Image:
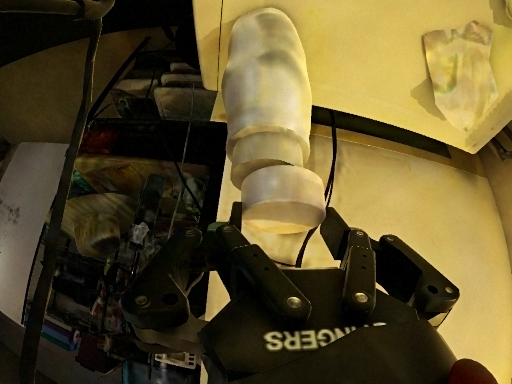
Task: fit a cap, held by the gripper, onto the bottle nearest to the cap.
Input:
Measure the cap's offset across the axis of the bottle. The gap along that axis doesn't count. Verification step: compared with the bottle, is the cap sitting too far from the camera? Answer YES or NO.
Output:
YES

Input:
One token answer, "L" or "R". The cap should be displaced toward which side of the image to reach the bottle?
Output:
L

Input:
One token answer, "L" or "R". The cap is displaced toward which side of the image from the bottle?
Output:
R
